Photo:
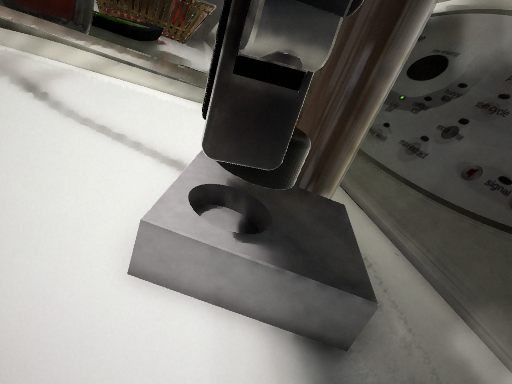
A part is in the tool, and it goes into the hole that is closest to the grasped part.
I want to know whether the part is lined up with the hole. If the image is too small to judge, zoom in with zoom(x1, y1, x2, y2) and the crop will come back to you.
zoom(160, 110, 330, 280)
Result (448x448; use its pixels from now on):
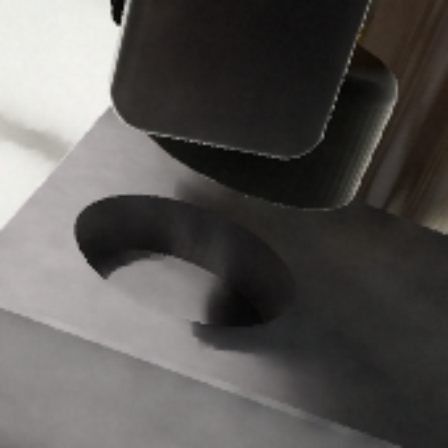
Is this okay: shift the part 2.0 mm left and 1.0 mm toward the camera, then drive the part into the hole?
Yes. It's already straight, so go ahead.
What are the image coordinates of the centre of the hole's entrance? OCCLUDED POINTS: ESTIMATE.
(188, 254)
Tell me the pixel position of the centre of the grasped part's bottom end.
(246, 148)
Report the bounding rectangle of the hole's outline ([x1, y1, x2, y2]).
[74, 194, 294, 326]
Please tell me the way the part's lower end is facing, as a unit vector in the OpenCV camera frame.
[-0.38, 0.84, 0.40]
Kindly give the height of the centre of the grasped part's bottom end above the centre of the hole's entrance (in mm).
16.2
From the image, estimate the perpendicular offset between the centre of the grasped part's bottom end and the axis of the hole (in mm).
2.2
